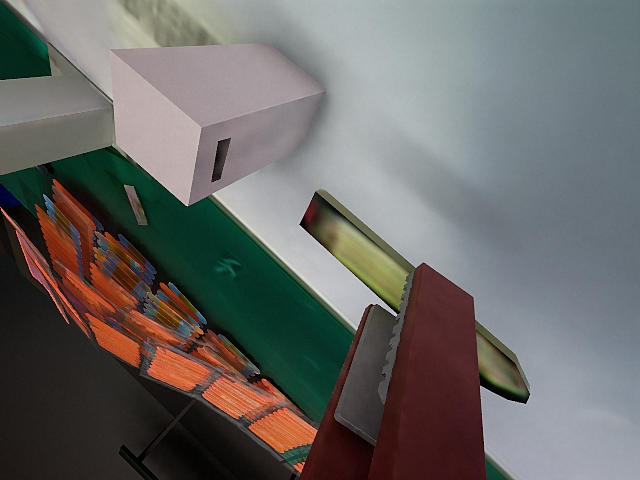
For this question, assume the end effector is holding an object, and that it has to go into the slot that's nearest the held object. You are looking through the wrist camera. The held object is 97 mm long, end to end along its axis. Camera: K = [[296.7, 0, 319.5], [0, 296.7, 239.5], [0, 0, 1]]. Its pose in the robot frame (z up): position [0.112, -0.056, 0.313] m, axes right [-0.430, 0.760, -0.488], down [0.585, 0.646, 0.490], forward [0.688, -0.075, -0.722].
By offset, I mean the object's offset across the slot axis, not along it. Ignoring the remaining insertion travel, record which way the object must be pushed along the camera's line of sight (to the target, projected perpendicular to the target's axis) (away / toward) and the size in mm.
Toward, 2 mm

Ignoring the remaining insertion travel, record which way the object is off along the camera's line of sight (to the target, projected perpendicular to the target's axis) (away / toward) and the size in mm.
Away, 2 mm

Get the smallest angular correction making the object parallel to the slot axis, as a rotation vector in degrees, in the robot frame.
[-2, 0, 0]

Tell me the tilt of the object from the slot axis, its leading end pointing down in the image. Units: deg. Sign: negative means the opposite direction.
-1

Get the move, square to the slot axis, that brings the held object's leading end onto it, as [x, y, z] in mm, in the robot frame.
[4.6, 0.0, 7.4]

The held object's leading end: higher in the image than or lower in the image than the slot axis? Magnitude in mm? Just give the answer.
Higher, 8 mm

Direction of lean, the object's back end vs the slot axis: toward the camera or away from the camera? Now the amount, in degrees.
Toward, 2 degrees

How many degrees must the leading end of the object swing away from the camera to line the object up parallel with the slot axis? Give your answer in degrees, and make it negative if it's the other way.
-2

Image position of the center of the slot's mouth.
(219, 161)

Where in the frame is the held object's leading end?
(308, 206)

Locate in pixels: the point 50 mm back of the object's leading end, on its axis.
(417, 302)

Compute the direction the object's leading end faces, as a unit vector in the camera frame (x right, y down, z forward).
[-0.74, -0.66, 0.10]

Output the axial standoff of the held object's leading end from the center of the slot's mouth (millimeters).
35 mm

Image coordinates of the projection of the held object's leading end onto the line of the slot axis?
(292, 223)

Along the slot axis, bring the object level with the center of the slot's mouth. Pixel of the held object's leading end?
(236, 145)

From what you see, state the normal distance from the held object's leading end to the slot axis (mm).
9 mm
